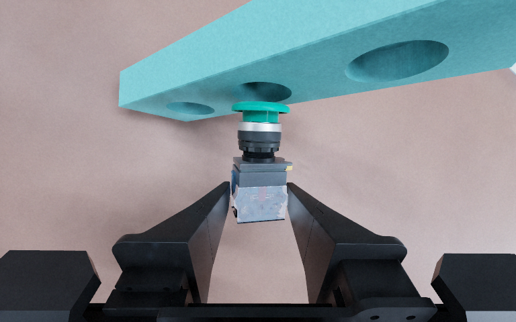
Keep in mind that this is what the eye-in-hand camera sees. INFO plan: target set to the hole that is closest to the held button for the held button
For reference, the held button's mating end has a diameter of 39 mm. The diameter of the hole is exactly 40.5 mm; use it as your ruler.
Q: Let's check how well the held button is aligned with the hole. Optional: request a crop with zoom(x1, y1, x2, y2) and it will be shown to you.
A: zoom(130, 10, 380, 260)
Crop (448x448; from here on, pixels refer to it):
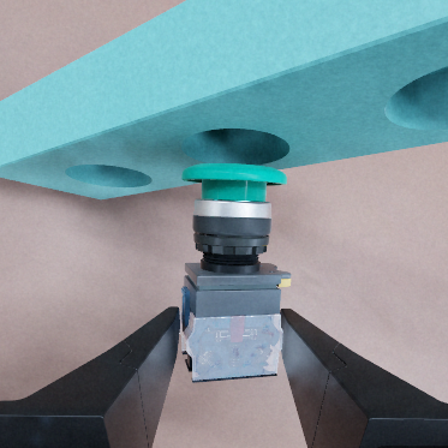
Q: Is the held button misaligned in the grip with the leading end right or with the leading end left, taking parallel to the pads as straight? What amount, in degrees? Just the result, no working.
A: 1 deg right
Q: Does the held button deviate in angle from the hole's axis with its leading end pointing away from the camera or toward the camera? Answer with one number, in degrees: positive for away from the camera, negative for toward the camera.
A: -12
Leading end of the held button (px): (234, 165)
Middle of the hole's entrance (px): (235, 150)
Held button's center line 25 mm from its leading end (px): (231, 232)
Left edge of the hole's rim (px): (181, 148)
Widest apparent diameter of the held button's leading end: 89 px
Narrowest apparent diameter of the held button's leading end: 9 px
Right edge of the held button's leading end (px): (279, 167)
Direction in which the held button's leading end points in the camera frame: [0.04, -0.98, -0.17]
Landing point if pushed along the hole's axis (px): (234, 148)
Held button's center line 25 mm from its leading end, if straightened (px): (232, 232)
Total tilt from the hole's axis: 12 deg
